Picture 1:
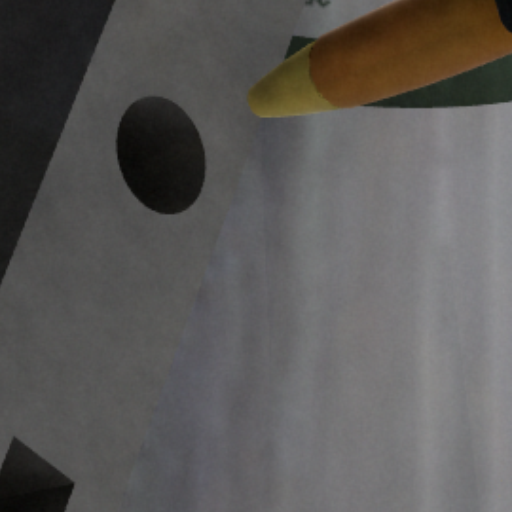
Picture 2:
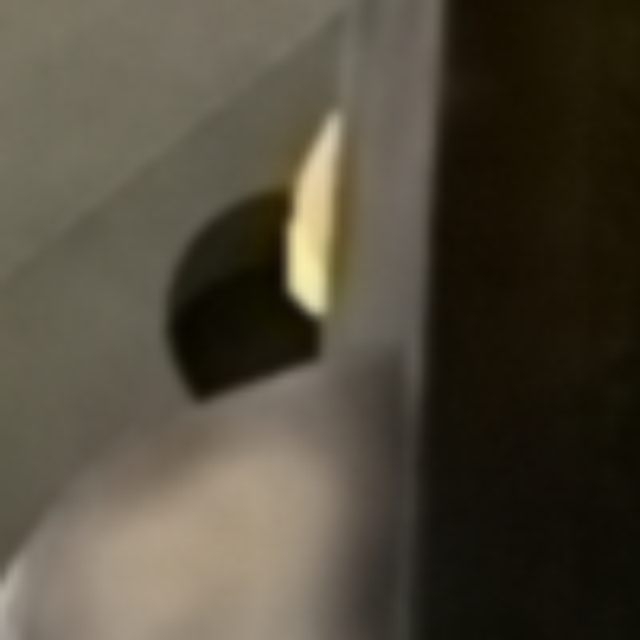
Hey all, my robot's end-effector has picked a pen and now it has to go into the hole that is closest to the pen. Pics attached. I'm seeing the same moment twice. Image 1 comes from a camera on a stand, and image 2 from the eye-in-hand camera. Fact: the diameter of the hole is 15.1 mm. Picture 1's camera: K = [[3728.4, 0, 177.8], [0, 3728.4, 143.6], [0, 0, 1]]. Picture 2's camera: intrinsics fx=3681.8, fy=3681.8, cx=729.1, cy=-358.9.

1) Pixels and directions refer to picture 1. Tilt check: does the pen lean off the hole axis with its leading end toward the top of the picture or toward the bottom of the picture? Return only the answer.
Down
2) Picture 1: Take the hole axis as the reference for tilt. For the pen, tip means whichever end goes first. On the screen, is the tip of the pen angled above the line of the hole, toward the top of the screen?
No
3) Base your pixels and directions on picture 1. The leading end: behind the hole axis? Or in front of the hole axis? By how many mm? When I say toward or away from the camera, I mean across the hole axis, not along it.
0.1 mm in front
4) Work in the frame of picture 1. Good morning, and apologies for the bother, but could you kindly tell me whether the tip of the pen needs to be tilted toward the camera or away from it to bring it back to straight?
Toward
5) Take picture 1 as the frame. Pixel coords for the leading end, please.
(260, 101)
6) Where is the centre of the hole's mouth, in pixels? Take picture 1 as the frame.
(161, 155)
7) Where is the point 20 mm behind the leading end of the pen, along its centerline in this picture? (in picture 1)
(363, 61)
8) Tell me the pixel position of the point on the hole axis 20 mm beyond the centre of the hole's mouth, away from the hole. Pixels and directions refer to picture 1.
(273, 122)
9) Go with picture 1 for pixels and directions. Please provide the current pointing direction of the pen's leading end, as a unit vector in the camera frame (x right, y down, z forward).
[-0.59, 0.22, 0.78]
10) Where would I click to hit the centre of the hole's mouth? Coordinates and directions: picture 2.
(299, 315)
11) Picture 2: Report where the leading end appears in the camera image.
(328, 277)
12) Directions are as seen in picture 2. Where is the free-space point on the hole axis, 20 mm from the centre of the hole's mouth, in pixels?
(331, 217)
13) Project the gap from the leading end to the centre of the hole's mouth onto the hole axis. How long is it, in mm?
19.0 mm
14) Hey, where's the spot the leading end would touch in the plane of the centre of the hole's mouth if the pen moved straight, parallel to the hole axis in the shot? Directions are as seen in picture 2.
(299, 366)
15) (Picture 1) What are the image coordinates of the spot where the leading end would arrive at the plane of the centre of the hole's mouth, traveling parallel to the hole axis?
(154, 132)
